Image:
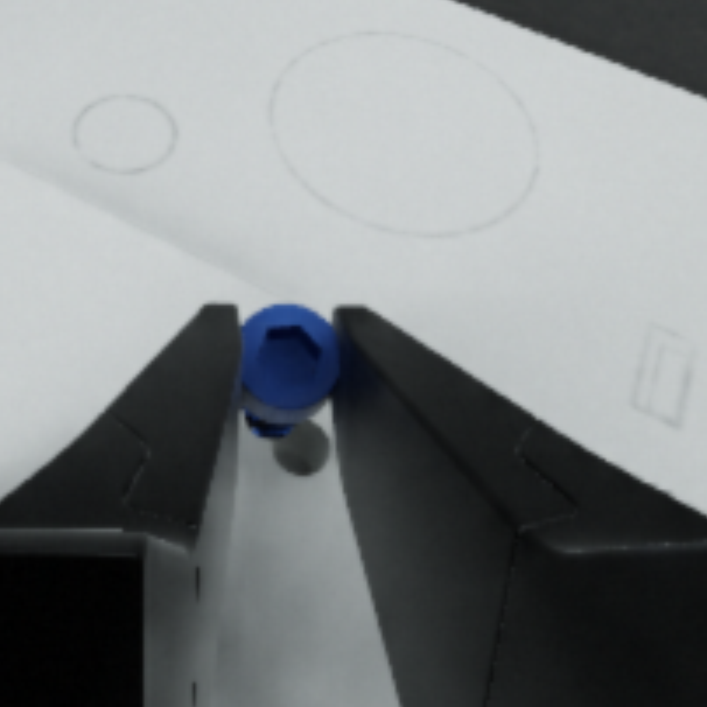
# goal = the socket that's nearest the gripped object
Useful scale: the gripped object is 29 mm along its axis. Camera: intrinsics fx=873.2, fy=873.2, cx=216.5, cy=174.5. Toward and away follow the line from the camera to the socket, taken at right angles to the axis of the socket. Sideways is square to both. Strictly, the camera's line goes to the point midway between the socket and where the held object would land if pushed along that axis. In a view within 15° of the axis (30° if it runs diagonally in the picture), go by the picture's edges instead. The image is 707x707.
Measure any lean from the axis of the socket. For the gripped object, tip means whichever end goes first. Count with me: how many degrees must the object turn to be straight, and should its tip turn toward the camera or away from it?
11 degrees, toward the camera.

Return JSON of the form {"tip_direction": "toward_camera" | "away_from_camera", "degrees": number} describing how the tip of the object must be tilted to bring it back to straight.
{"tip_direction": "toward_camera", "degrees": 11}

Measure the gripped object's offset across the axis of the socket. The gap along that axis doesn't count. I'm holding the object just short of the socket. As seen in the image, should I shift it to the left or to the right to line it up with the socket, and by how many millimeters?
To the right, 6.0 mm
